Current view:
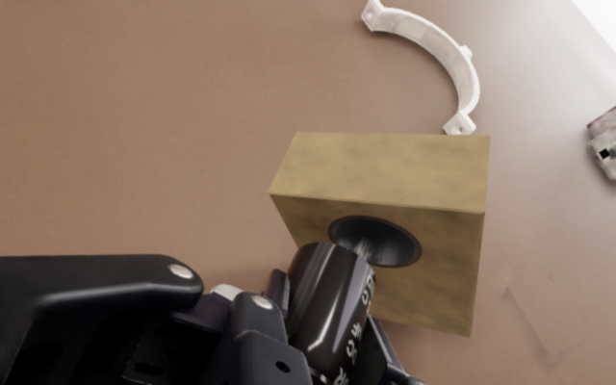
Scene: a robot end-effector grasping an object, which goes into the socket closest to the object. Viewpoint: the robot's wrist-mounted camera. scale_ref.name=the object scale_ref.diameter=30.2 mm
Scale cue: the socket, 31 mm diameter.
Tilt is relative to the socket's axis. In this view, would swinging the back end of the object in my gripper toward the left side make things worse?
Yes

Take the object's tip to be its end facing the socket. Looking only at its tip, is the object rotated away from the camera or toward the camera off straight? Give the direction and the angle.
Away from the camera, 11°

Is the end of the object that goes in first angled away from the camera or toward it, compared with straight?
away

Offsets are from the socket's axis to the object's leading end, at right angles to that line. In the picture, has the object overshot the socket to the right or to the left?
It has overshot to the left.

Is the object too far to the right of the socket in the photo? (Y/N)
N
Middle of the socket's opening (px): x=373, y=243
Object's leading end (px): x=334, y=270
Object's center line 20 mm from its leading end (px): x=316, y=318
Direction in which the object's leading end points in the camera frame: [0.34, -0.63, 0.70]
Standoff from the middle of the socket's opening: 15.0 mm
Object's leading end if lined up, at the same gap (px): x=363, y=279
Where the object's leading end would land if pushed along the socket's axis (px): x=345, y=234
